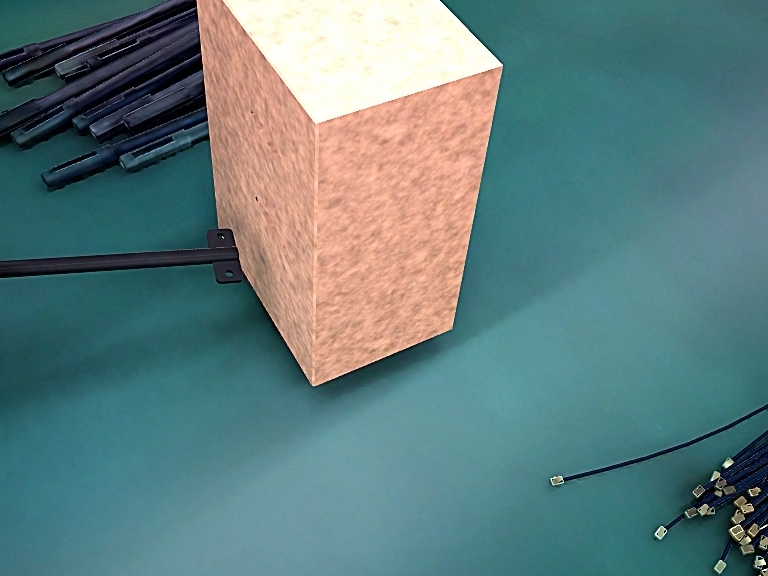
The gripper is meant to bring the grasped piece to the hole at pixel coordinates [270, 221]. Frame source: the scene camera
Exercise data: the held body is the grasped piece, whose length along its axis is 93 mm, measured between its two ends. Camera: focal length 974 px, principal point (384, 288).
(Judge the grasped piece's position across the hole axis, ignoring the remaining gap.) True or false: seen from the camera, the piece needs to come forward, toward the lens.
True

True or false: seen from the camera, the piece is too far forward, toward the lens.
False

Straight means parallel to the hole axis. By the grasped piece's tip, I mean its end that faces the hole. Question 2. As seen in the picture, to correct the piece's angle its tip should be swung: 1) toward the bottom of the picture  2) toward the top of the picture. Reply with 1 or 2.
2

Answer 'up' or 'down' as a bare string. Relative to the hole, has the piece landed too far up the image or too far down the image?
down

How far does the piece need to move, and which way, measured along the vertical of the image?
5 mm toward the top

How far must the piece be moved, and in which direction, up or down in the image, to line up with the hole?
5 mm up
